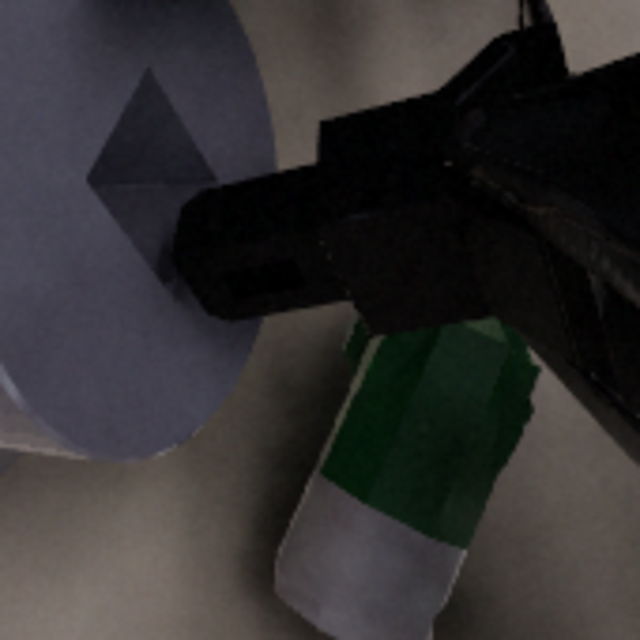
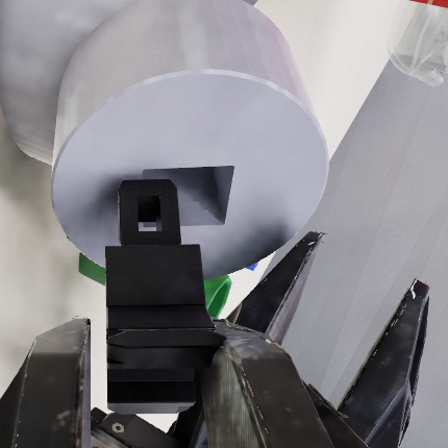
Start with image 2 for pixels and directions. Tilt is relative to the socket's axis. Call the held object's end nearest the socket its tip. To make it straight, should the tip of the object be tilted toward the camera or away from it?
The tip should be tilted 13° away from the camera.
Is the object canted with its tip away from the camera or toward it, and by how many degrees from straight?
Tip toward the camera, 13°
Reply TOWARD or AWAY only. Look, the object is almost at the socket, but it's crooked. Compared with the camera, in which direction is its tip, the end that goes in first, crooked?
TOWARD
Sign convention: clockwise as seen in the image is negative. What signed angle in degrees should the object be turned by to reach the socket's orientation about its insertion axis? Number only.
2
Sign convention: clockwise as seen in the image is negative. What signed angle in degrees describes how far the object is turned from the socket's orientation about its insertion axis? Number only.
-2
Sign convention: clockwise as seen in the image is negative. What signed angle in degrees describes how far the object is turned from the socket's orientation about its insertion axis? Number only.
-2
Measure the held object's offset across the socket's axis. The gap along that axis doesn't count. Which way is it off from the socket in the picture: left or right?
Left
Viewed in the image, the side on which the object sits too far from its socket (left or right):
Left
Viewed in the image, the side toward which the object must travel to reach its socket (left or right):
Right
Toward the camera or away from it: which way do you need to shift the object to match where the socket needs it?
Away
